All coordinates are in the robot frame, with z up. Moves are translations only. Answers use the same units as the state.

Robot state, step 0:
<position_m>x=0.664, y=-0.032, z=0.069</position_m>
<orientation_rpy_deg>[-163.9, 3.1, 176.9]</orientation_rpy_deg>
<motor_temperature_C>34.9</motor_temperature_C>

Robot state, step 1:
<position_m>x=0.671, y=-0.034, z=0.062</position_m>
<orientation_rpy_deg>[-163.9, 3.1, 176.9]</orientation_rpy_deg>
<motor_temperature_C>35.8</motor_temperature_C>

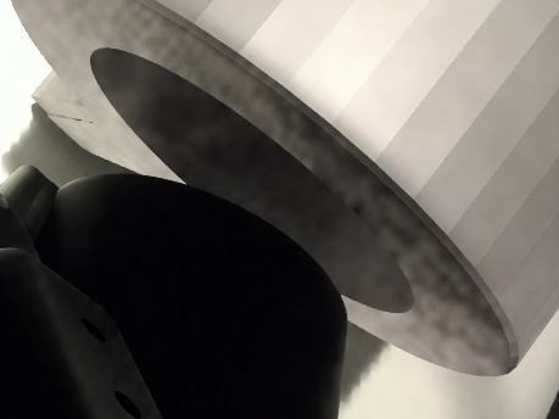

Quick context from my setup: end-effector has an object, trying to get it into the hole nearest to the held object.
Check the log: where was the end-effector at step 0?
x=0.664, y=-0.032, z=0.069
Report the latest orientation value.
[-163.9, 3.1, 176.9]
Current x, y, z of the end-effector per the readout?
x=0.671, y=-0.034, z=0.062
